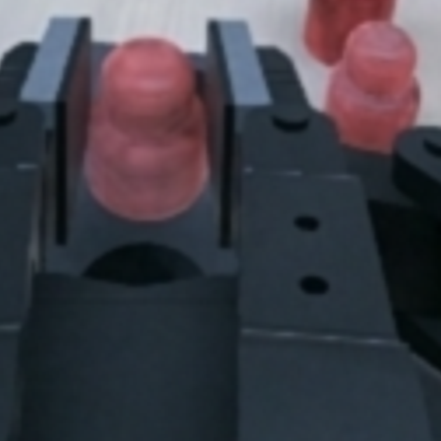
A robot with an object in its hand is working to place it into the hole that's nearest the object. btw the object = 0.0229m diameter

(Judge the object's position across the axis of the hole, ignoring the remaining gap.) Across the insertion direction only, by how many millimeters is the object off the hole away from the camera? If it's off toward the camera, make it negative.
+10.7 mm
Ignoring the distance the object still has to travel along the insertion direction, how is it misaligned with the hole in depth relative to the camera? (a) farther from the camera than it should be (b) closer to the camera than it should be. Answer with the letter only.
a
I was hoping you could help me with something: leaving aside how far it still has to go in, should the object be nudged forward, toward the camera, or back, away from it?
forward
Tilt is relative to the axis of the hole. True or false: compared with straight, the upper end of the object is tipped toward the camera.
True
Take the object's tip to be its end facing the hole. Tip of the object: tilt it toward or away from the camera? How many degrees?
Toward, 3°
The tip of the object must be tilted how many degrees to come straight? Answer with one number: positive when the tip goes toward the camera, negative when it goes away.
+3°
